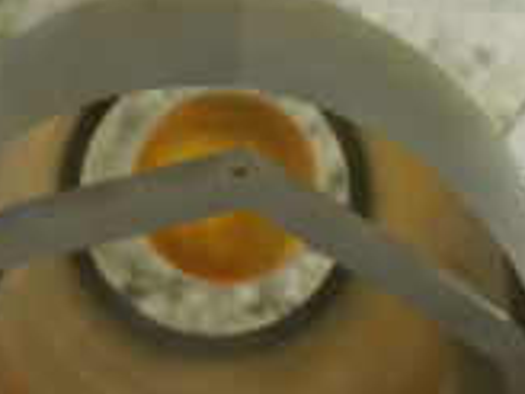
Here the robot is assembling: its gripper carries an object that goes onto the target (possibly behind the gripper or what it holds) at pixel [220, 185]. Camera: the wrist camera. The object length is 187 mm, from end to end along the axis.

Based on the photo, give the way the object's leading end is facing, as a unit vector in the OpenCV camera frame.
[0.03, 0.12, 0.99]
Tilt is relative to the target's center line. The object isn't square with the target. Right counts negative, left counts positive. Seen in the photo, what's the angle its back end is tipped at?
-3°
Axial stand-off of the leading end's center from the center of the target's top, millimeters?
Unclear when looking along the axis: roughly 0 to 23 mm. A look from the side would help.
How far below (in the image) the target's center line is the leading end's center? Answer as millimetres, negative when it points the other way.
0.6
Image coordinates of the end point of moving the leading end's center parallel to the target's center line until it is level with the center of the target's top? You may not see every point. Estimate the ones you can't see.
(220, 189)
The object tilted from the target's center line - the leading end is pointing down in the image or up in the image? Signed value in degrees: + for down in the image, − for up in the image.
-1
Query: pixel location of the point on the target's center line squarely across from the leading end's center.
(214, 192)
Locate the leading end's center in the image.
(214, 196)
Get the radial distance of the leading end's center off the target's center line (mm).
0.6 mm
